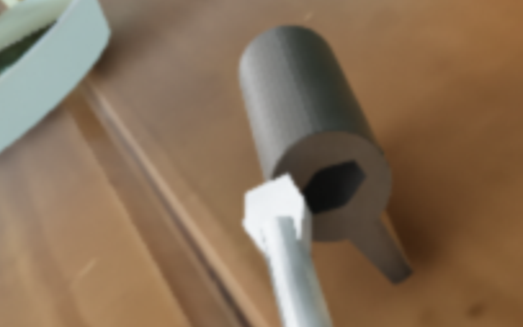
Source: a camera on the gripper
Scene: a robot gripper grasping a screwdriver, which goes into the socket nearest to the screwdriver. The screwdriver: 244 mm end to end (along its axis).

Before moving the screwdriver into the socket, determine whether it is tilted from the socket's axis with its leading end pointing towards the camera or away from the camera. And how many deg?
0 degrees
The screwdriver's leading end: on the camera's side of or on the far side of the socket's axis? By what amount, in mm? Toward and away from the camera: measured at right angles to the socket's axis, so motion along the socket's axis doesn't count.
4 mm to the camera's side
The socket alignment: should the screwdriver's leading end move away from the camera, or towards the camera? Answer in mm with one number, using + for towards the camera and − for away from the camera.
-4
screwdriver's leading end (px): x=268, y=186
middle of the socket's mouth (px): x=331, y=188
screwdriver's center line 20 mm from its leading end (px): x=284, y=245
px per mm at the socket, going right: 6.3
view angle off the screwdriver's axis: 26 degrees
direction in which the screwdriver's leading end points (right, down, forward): [-0.19, -0.42, 0.89]
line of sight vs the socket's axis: 26 degrees
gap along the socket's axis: 2 mm
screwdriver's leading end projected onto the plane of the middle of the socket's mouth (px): x=266, y=181
